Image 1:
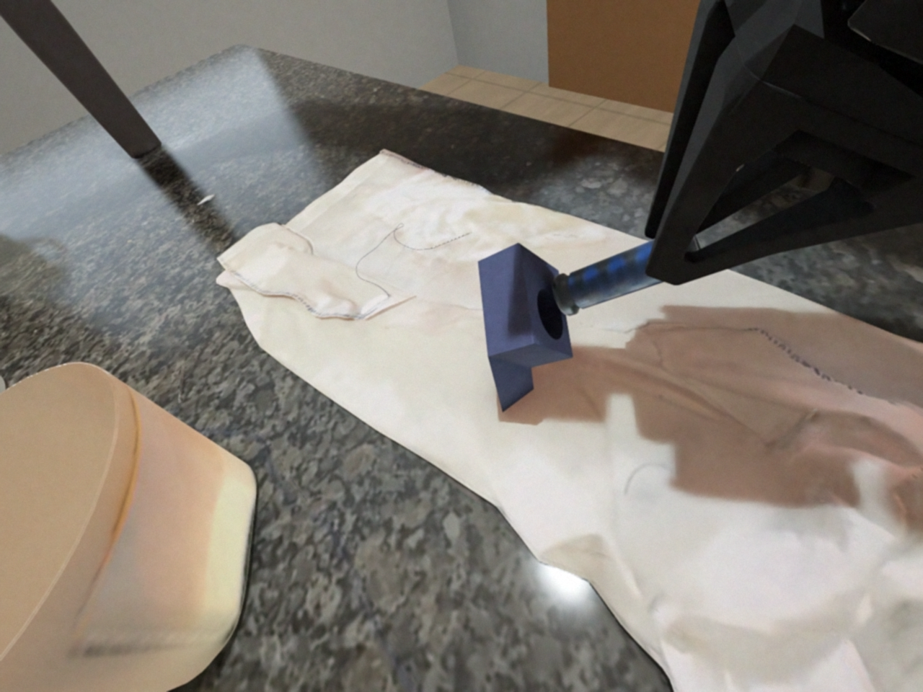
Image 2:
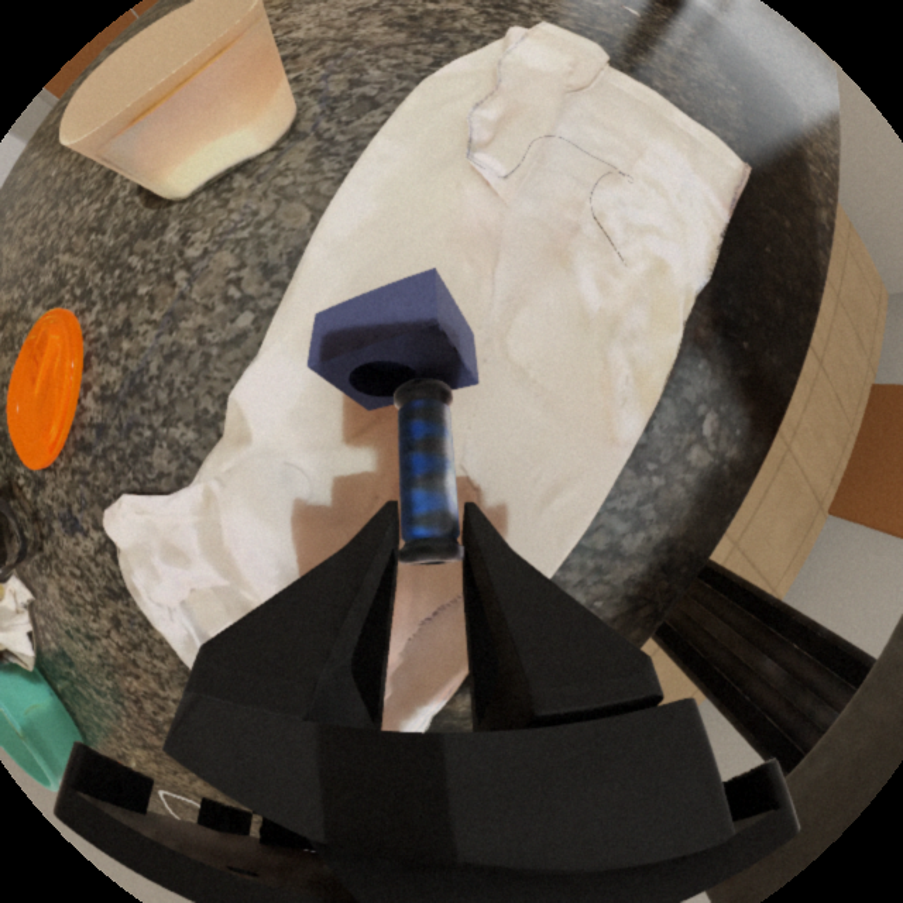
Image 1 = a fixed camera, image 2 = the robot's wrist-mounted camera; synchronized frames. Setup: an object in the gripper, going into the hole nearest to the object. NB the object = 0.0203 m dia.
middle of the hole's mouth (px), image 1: [550, 314]
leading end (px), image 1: [561, 296]
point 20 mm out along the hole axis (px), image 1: [593, 300]
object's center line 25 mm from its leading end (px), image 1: [613, 277]
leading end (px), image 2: [423, 392]
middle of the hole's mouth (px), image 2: [383, 380]
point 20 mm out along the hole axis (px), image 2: [382, 434]
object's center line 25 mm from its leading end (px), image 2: [426, 459]
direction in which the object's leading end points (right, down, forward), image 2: [-0.07, -0.93, 0.35]
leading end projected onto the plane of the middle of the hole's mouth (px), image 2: [423, 385]
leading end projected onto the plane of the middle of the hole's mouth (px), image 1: [556, 298]

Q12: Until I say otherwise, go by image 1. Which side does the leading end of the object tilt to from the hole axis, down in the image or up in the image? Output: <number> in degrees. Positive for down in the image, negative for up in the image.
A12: 1

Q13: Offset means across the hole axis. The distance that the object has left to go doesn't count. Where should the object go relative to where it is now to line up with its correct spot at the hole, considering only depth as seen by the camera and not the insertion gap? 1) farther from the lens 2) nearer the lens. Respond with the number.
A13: 2

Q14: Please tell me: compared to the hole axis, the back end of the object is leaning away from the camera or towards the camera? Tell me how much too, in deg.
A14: 0°

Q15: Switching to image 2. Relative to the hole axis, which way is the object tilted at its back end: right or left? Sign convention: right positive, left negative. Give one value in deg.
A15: 1
